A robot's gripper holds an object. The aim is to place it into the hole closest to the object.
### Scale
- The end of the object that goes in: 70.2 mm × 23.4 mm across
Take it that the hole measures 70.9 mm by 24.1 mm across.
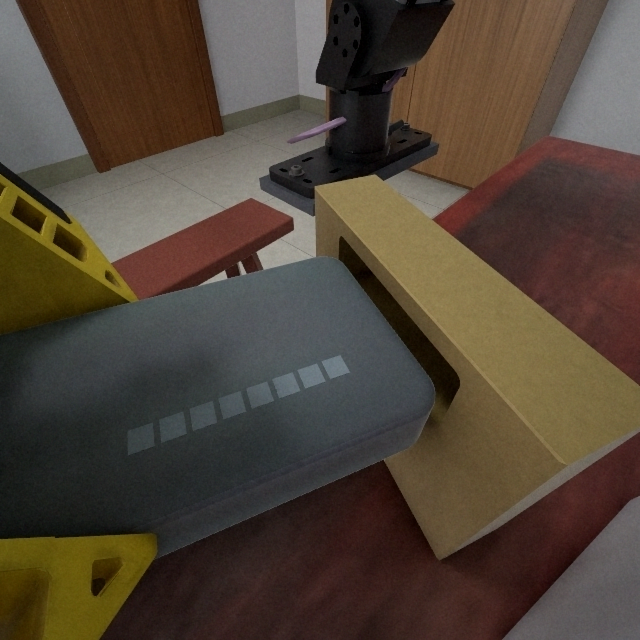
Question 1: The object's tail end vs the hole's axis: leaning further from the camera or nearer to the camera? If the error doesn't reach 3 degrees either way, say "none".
none
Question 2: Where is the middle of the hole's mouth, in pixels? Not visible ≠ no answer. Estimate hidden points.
[382, 317]
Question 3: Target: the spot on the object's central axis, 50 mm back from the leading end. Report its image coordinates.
[230, 381]
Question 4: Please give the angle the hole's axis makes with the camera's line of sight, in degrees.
65 degrees
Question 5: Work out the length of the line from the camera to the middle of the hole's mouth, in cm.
11.5 cm
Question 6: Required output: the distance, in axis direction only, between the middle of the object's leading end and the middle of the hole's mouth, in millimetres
2.4 mm
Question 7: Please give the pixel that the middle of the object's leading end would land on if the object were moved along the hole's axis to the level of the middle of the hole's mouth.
[384, 331]
